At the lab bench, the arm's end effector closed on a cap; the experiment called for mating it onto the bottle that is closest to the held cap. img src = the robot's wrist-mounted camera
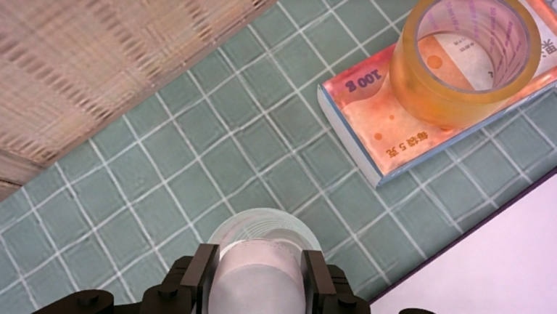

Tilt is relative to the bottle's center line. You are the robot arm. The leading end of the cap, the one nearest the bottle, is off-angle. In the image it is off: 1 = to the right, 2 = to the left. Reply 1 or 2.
2

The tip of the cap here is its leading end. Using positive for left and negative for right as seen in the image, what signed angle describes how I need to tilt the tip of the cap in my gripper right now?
-4°

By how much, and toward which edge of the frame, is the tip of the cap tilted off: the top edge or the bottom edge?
24° toward the top edge

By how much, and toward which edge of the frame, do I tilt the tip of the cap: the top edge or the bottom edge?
24° toward the bottom edge

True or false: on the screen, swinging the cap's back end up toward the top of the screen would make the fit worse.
False

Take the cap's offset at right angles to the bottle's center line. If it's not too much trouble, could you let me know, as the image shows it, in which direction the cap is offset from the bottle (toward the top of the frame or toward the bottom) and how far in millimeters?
Toward the bottom of the frame, 1 mm

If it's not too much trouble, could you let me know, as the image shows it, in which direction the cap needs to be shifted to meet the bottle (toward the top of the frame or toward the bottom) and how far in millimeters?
Toward the top of the frame, 1 mm

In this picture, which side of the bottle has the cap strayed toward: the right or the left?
It has strayed toward the right.

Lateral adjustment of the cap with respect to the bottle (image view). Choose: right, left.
Left
